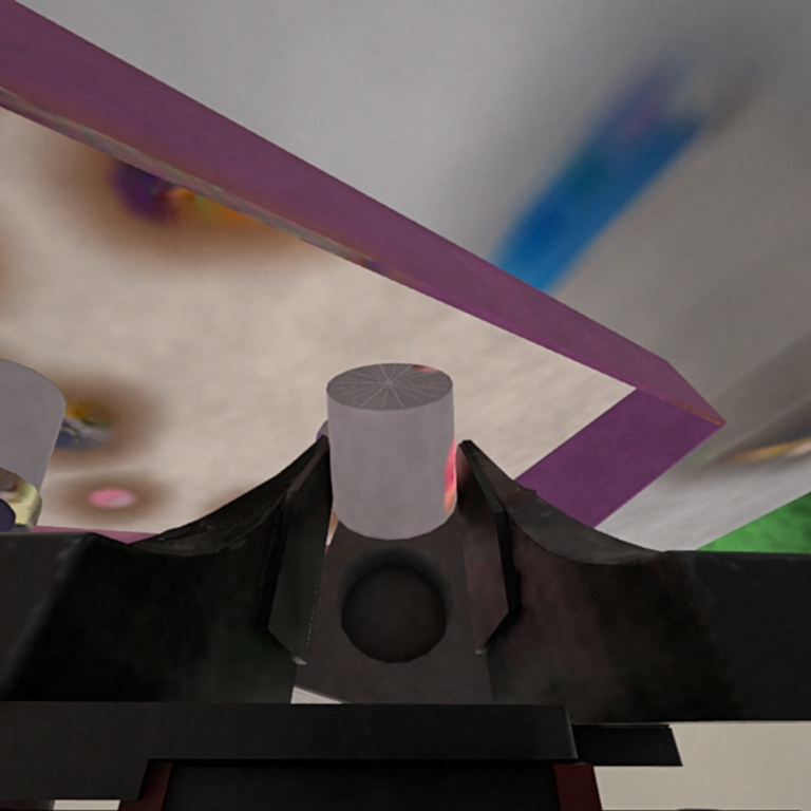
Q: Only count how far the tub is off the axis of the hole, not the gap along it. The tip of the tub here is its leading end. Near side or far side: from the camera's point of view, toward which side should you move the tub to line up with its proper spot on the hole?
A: Near side
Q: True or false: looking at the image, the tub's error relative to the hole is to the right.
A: False
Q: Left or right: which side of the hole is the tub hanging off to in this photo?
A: left
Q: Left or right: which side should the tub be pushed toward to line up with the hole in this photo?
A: right
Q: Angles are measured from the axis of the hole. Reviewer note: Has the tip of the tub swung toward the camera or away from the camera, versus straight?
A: The tip has swung 23° toward the camera.
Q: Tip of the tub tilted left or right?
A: Right
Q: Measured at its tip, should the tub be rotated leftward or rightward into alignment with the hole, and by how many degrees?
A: Leftward, 5°
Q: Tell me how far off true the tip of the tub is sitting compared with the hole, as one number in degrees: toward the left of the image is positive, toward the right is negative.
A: -5°
